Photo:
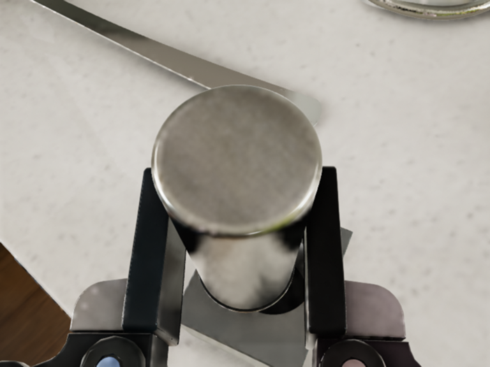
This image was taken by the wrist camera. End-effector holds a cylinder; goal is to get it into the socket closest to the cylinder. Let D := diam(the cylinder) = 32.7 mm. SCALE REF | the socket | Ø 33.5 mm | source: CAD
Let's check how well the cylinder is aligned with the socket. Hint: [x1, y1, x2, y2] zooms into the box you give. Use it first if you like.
[140, 67, 440, 367]
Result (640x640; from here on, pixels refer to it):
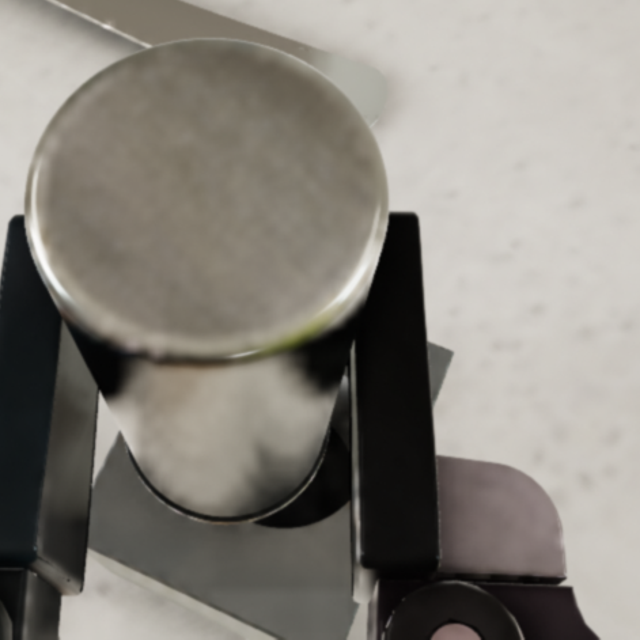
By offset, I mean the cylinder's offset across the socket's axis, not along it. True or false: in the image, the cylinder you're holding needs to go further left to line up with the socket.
False
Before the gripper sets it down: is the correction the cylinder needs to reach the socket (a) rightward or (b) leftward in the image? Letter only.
a
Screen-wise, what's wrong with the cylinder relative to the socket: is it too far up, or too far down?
It's too far down on the screen.
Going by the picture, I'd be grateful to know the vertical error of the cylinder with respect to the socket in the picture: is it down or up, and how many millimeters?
Down, 3.9 mm
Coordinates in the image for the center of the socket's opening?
(282, 435)
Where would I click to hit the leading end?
(226, 420)
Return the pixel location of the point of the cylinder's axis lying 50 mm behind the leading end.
(216, 312)
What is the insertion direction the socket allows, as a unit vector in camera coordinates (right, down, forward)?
[0.04, 0.41, 0.91]
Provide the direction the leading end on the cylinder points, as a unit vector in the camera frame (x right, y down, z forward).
[0.02, 0.41, 0.91]
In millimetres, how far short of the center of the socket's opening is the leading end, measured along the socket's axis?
Can't tell exactly when looking along the axis: about 16 to 35 mm. A look from the side would help.
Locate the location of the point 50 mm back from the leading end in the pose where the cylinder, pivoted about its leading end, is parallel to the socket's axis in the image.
(211, 309)
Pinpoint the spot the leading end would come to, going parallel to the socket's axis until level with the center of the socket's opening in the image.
(231, 456)
